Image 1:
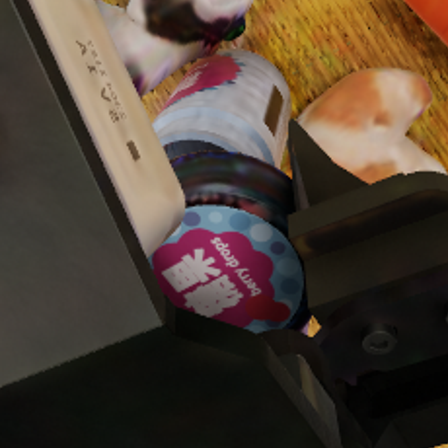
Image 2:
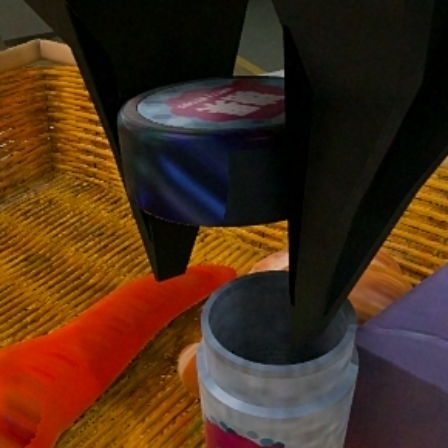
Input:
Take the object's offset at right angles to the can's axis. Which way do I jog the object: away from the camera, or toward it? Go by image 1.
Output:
away
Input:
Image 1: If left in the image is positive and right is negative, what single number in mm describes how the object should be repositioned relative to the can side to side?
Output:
+10.0 mm
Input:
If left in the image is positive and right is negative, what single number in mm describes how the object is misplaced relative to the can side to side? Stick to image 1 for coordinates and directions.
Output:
-10.0 mm
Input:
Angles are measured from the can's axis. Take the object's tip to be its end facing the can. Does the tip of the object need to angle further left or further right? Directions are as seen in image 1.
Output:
Further right
